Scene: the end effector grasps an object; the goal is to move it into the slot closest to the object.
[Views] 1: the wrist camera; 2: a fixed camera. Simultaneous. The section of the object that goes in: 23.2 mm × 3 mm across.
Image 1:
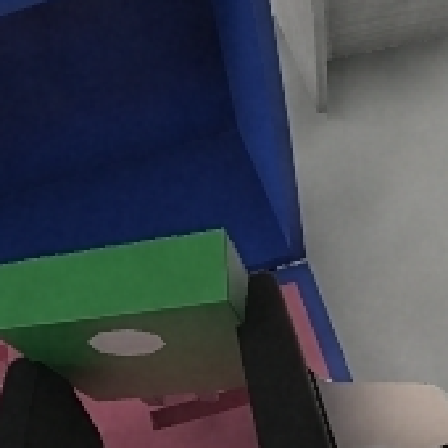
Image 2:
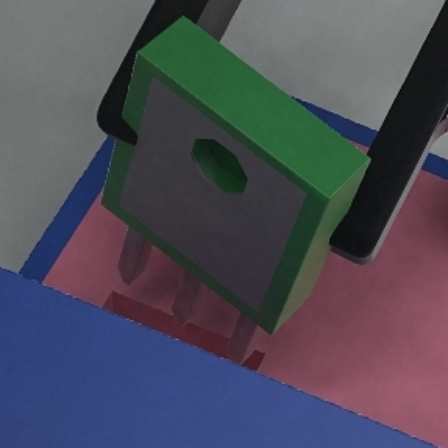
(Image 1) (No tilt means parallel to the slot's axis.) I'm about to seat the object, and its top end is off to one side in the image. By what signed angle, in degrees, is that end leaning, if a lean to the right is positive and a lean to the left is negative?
-8°
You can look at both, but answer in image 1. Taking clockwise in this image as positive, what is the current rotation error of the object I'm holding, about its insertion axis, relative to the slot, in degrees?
+13°
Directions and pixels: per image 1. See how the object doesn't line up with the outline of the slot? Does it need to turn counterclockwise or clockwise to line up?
counterclockwise
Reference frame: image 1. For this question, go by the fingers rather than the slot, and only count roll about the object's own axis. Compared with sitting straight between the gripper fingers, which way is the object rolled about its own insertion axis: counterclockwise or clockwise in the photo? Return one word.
clockwise
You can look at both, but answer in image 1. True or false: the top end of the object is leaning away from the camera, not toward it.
False
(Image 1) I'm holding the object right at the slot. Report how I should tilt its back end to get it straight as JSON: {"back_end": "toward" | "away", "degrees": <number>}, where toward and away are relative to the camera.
{"back_end": "away", "degrees": 4}
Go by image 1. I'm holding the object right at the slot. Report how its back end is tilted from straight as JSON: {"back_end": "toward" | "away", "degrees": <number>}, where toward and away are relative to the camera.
{"back_end": "toward", "degrees": 4}
